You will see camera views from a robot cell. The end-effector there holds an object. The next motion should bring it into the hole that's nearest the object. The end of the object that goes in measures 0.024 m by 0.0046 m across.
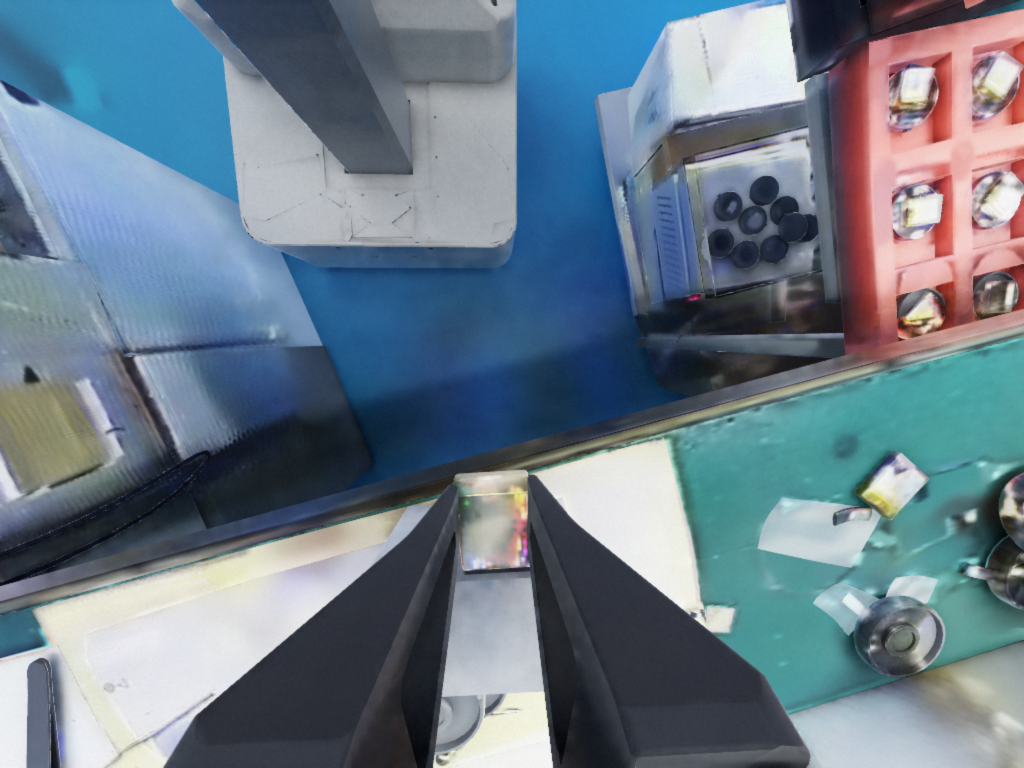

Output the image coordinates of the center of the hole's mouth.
(498, 566)

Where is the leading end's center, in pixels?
(497, 565)

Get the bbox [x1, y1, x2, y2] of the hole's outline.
[460, 559, 534, 575]

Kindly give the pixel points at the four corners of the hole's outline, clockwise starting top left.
(463, 563), (533, 559), (534, 570), (460, 575)

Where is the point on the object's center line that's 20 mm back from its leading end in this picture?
(493, 511)

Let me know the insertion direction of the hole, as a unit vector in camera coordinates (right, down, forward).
[0.06, 0.99, 0.14]

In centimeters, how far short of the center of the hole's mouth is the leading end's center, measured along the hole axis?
0.19 cm

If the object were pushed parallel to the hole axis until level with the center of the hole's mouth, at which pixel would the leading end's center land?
(497, 570)

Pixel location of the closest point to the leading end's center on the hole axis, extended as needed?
(497, 561)

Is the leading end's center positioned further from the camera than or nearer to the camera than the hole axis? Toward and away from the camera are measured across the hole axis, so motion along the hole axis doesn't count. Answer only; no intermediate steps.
nearer

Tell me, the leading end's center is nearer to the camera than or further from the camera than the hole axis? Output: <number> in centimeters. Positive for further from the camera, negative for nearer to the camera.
-0.18

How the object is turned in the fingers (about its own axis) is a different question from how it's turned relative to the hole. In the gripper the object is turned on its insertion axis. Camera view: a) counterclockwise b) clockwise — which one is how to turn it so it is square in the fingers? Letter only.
a

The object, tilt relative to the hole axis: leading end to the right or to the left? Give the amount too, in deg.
0 degrees

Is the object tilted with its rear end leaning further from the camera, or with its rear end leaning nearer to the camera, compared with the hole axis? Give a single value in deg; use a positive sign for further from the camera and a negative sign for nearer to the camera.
-1
